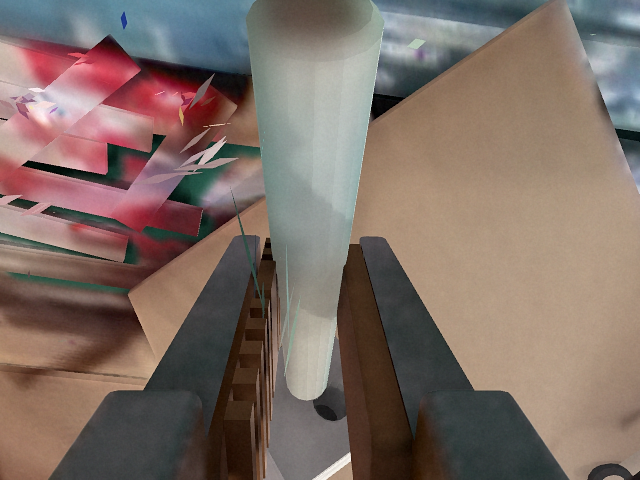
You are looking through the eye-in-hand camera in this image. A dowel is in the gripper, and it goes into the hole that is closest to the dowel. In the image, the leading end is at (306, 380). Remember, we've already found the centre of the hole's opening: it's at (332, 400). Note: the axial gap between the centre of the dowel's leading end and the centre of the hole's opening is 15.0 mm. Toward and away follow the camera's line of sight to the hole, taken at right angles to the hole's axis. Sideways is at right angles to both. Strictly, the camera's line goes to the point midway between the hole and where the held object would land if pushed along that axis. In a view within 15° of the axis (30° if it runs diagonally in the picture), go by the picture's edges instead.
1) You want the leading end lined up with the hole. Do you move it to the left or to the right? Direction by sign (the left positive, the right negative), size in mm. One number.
-8.4
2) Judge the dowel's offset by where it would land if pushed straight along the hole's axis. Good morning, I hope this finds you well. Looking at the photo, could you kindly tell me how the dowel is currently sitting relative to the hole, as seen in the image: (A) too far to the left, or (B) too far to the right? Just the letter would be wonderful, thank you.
A
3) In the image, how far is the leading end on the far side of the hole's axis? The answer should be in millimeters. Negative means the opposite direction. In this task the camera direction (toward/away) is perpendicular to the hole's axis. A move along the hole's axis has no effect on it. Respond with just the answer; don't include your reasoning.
-3.5
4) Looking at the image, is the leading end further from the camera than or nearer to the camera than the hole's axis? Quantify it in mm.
3.5 mm nearer
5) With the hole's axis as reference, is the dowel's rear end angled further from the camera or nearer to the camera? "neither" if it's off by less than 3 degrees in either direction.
Nearer
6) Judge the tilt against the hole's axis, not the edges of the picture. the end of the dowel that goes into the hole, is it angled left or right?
right
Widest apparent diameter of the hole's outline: 41 px
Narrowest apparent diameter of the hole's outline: 37 px
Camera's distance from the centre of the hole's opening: 13.5 cm
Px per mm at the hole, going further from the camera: 3.4
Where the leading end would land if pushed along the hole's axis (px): (300, 399)
